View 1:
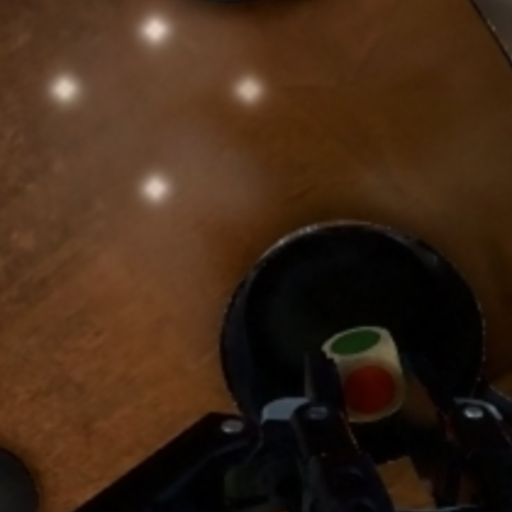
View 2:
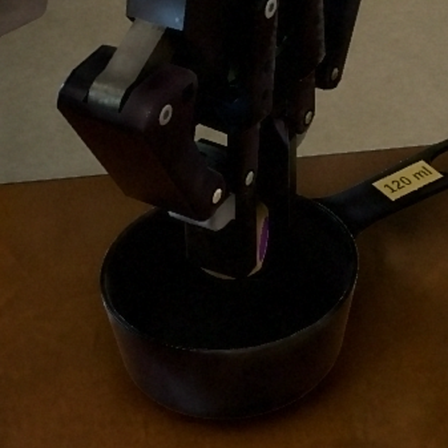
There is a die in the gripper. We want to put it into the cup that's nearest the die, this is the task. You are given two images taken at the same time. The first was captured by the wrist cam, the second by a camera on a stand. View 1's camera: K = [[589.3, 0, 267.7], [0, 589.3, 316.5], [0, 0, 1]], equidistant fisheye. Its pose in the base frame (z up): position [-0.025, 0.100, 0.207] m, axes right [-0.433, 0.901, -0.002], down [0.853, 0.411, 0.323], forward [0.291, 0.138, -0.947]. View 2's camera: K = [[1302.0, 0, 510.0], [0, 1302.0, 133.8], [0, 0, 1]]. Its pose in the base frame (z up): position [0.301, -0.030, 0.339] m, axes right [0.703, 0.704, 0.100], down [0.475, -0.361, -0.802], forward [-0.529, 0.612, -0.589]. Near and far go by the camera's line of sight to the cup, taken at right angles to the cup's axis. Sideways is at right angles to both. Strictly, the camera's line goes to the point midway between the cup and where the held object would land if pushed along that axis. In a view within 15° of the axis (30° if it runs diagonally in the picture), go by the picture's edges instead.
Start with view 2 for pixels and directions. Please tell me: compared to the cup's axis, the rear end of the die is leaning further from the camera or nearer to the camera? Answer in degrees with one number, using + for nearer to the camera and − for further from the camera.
1
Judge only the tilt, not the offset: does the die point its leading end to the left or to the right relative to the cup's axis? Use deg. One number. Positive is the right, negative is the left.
-1
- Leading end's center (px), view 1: (358, 358)
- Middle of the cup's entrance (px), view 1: (356, 355)
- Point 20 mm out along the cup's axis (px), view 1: (366, 382)
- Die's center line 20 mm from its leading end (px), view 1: (367, 388)
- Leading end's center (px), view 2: (232, 259)
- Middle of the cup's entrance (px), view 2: (230, 263)
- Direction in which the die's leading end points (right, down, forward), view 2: [-0.12, 0.79, 0.60]
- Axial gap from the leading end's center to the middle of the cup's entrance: 1.8 mm
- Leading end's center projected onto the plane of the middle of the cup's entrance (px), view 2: (232, 263)
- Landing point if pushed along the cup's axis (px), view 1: (357, 356)
